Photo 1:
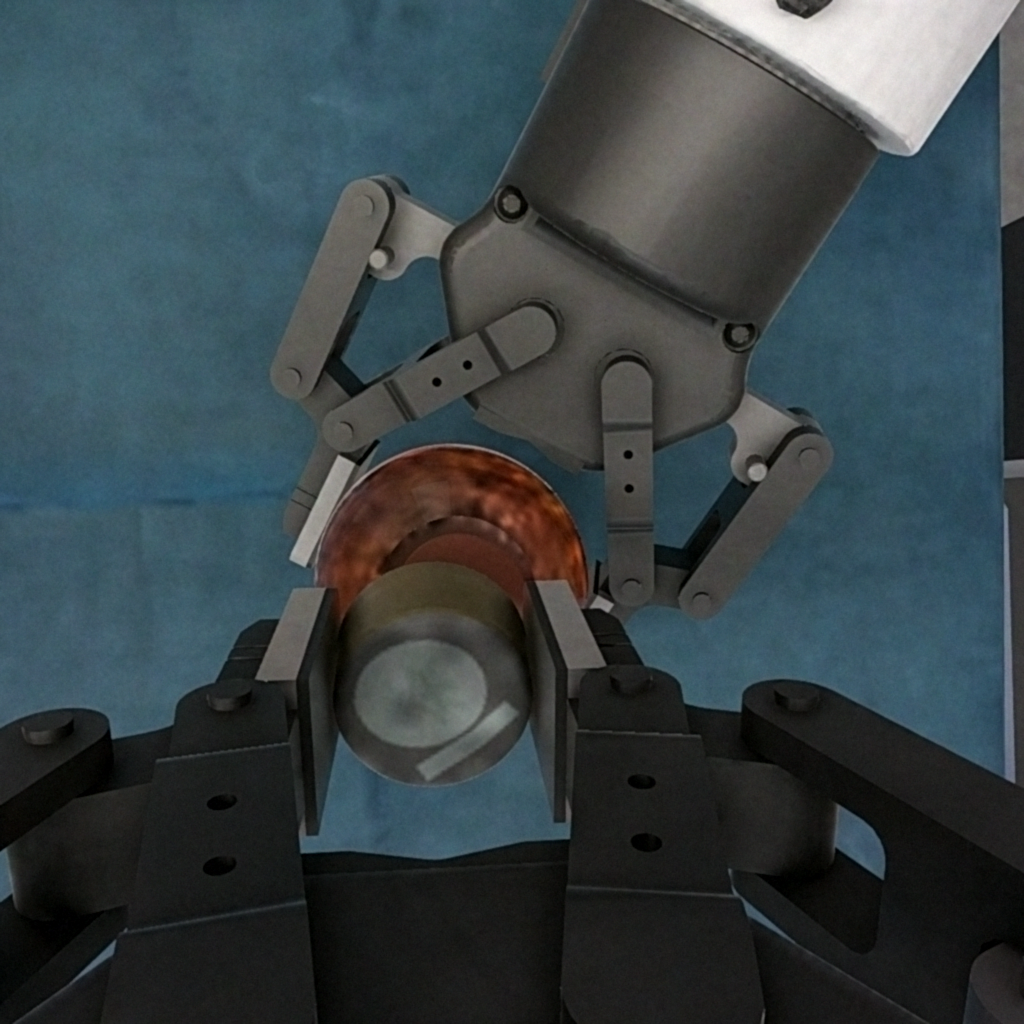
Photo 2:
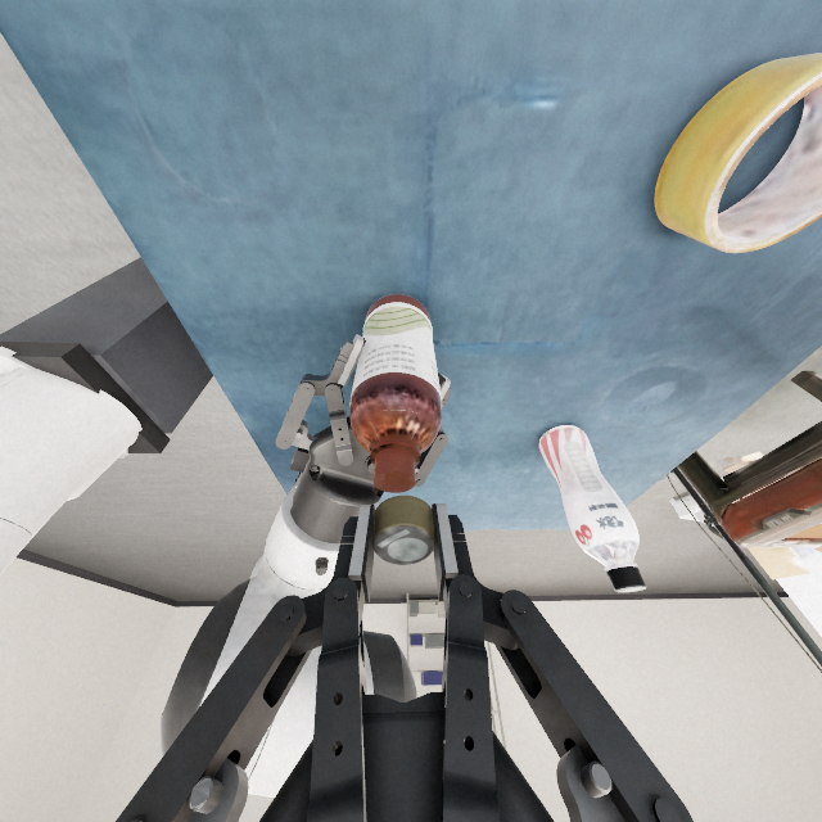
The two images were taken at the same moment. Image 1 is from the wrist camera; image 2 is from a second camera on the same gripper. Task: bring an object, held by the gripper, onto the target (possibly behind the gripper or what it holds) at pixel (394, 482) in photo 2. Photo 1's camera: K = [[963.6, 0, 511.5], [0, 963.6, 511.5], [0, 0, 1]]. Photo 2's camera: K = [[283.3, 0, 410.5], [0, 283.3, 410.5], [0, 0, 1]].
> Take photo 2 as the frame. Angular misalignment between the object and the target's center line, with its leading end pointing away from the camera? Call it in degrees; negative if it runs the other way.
18
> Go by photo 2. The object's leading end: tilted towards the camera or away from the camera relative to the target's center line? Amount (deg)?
Away, 18°
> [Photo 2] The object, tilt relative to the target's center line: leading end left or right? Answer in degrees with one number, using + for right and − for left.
0
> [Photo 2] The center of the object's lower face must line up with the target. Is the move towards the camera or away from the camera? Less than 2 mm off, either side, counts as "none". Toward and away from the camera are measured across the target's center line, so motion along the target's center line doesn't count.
Away
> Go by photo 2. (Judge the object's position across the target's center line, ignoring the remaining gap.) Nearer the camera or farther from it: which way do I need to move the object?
Farther from it.
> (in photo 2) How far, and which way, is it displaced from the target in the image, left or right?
5.4 mm right
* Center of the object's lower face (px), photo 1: [432, 649]
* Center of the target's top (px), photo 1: [460, 602]
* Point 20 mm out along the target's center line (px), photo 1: [465, 612]
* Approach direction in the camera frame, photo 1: [-0.09, 0.00, 1.00]
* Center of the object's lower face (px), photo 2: [403, 516]
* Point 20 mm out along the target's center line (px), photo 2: [393, 516]
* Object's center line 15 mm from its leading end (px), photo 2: [403, 541]
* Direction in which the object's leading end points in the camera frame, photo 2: [-0.02, -0.48, 0.88]
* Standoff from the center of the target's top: 22.7 mm
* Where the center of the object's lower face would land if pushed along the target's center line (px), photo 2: [403, 478]
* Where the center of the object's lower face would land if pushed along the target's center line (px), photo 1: [431, 632]
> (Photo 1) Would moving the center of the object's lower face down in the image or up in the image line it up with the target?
Up
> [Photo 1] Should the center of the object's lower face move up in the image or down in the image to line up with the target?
Up
